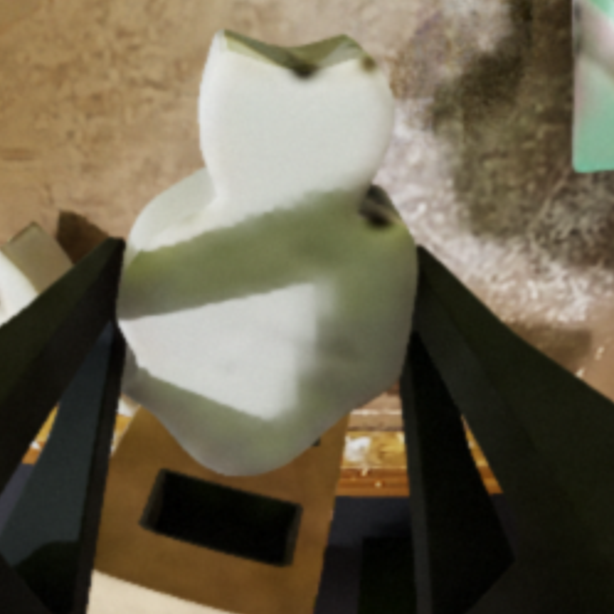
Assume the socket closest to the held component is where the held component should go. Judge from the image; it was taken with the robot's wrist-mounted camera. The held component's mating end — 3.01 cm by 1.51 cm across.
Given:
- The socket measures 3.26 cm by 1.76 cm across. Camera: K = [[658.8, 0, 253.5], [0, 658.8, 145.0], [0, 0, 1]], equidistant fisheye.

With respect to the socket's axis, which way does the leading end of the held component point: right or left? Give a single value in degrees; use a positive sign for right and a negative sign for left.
-1
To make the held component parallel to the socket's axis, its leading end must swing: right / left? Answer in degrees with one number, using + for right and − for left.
1
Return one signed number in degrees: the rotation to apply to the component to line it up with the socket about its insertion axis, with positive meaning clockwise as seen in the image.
16
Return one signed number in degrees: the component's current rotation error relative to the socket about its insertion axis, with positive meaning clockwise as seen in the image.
-16
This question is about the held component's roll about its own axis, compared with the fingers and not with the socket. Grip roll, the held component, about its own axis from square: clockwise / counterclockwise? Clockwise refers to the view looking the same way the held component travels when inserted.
counterclockwise
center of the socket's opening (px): (221, 517)
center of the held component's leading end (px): (232, 450)
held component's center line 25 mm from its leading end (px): (250, 359)
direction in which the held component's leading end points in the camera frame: [-0.14, 0.91, 0.38]
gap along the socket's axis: 26.1 mm
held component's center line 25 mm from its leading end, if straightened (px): (248, 359)
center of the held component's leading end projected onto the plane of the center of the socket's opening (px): (220, 522)
